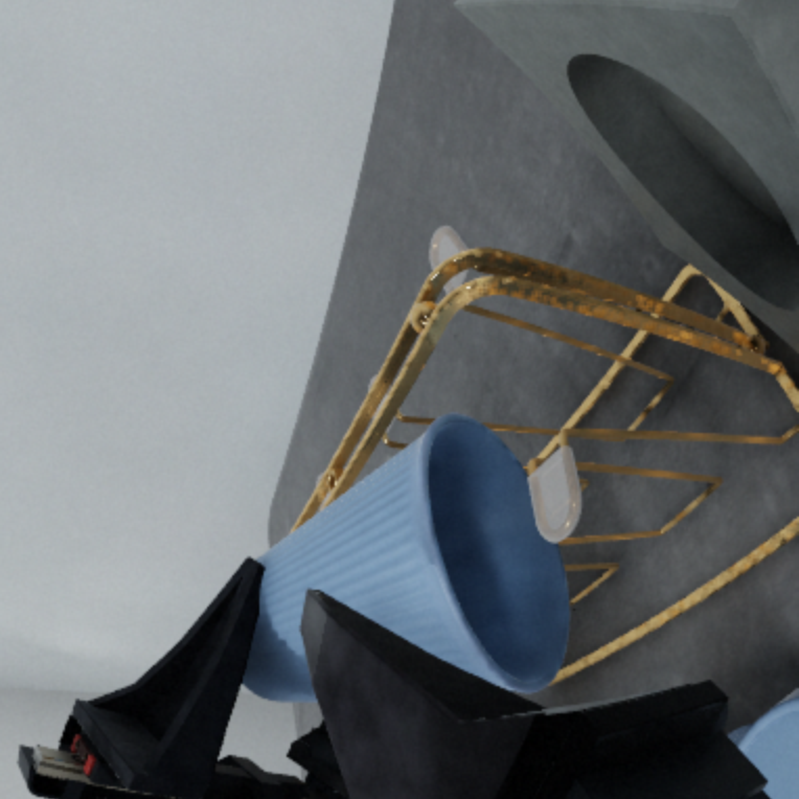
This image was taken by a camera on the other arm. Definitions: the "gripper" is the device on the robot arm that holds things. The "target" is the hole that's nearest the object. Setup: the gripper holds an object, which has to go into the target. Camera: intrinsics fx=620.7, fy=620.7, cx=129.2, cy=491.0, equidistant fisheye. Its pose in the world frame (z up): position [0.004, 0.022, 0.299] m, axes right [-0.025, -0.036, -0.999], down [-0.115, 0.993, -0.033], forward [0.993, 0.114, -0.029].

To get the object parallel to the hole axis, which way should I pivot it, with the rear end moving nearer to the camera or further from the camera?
nearer
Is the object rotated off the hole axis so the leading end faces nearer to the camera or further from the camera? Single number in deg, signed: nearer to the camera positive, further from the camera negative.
11
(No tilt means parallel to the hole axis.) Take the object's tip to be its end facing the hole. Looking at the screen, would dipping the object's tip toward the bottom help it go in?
No
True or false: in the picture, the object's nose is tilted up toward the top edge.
False
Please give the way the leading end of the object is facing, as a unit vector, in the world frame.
[-0.76, -0.49, -0.44]
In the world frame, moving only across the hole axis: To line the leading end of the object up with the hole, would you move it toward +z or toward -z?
+z
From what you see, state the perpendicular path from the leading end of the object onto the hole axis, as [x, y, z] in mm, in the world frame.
[19.4, -27.6, 17.4]
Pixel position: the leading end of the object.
(509, 545)
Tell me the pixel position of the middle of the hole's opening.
(688, 181)
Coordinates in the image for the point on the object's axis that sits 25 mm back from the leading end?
(442, 572)
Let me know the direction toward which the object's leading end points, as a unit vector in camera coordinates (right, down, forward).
[0.47, -0.38, -0.80]
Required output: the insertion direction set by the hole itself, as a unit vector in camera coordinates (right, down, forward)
[0.50, -0.60, -0.62]
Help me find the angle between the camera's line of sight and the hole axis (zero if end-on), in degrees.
72 degrees
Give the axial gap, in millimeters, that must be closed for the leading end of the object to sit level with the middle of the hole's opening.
109.8 mm
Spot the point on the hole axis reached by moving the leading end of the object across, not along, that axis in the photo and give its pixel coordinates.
(435, 441)
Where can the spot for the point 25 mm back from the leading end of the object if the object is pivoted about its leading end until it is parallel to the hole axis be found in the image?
(446, 592)
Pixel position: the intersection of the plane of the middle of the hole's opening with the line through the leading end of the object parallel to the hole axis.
(787, 286)
